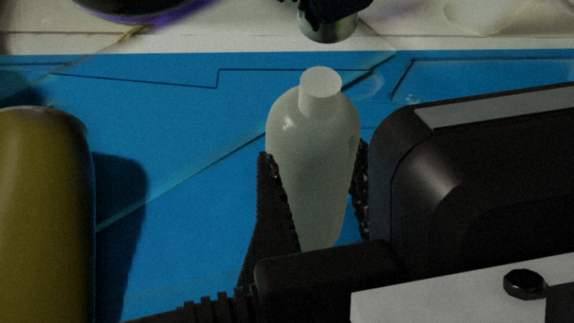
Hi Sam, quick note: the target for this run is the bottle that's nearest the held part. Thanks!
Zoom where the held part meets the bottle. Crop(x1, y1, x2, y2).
crop(250, 0, 420, 170)
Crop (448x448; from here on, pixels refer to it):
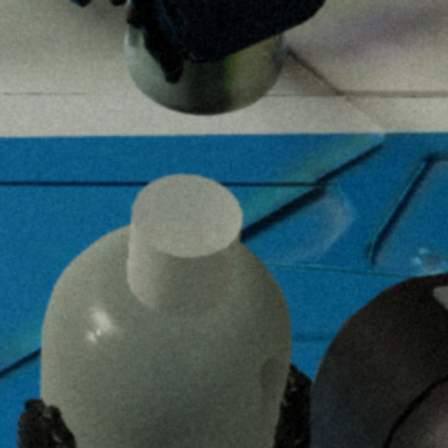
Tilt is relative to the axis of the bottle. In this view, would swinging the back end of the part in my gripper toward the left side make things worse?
Yes
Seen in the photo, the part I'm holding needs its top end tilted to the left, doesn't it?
No
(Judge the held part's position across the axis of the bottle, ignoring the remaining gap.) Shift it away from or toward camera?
Toward
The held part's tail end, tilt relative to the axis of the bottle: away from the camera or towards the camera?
Towards
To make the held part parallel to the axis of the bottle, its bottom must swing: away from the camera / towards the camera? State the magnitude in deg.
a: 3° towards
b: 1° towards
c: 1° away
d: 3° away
a
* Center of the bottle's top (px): (187, 214)
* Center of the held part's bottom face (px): (204, 56)
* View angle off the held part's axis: 45°
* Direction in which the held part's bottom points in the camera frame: [0.03, 0.54, 0.84]
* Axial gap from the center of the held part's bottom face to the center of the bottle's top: 15 mm
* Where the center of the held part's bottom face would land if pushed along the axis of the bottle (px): (191, 171)
